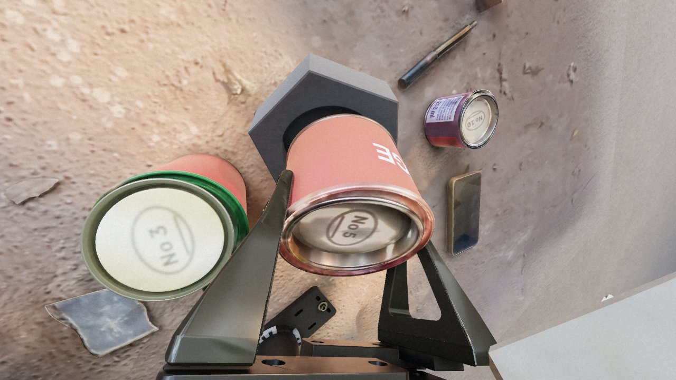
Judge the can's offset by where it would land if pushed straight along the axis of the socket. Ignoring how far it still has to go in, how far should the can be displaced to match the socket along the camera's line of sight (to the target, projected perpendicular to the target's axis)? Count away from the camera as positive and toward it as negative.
+12.3 mm
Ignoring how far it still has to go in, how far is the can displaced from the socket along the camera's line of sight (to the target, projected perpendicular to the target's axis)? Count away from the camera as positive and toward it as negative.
-12.3 mm
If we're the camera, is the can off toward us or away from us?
toward us
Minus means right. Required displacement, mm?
8.2 mm
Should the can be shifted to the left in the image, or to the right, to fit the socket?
It should be shifted to the left.
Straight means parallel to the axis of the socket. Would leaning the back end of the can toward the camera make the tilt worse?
Yes
